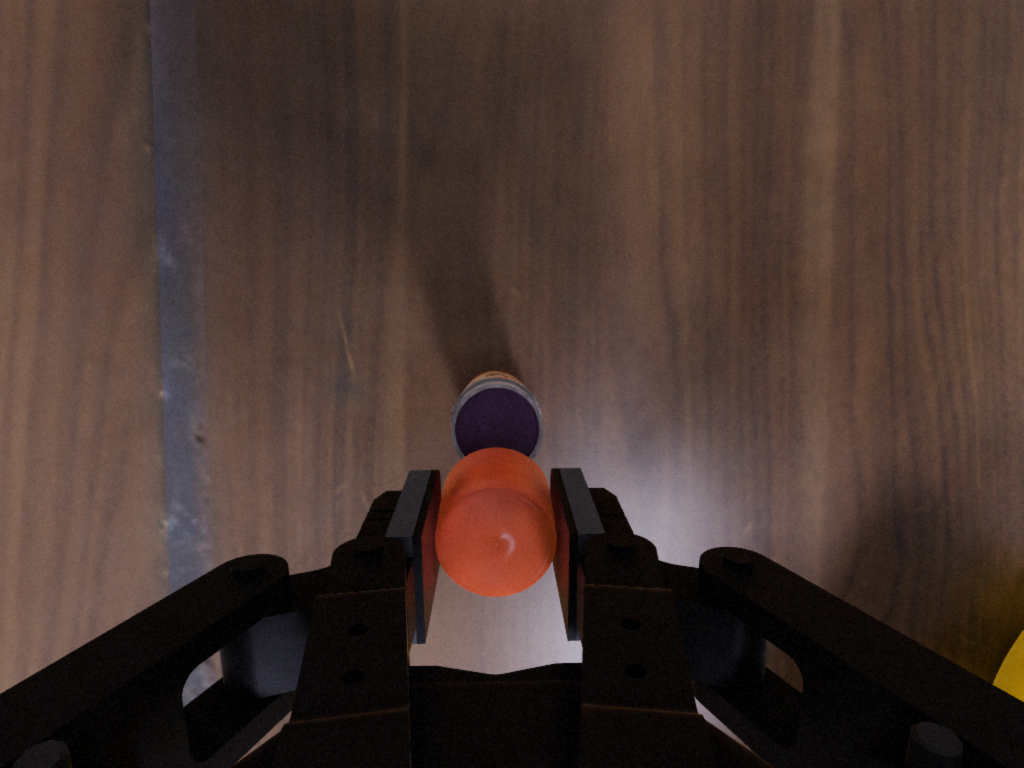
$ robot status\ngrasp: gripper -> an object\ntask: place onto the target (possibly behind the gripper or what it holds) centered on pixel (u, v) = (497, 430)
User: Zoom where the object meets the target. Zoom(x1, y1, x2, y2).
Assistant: zoom(310, 270, 680, 640)
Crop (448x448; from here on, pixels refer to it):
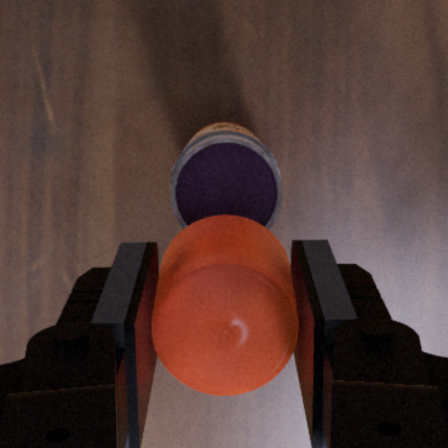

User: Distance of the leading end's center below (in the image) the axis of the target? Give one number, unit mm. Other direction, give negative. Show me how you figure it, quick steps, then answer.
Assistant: Leading end at (225,277), target at (226,194)
Gap along the axis ≈ 12.0 mm
Pushed straight on, it lands at (225,265)
Its miss has a component of 71.2 px down in the image
Scale that way ≈ 4.5 px/mm
Offset = 71.2 / 4.5 = 15.8 mm
Answer: 15.8

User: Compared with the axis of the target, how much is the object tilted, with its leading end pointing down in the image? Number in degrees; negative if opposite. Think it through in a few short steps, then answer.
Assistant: Leading end at (225,277)
20 mm back along its center line: (225,319)
If it were straight, that would be at (226,301)
The difference has a component of 18.7 px down in the image
At about 5.43 px/mm, that's 18.7 / 5.43 = 3.4 mm
Its tail end leans asin(3.4 / 20) = 10° that way, so its leading end points up in the image
Answer: -10
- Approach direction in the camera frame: [-0.03, -0.05, 1.00]
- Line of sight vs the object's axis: 22°
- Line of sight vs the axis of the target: 7°
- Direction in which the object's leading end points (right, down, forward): [-0.02, -0.22, 0.98]
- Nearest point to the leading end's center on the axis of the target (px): (227,201)
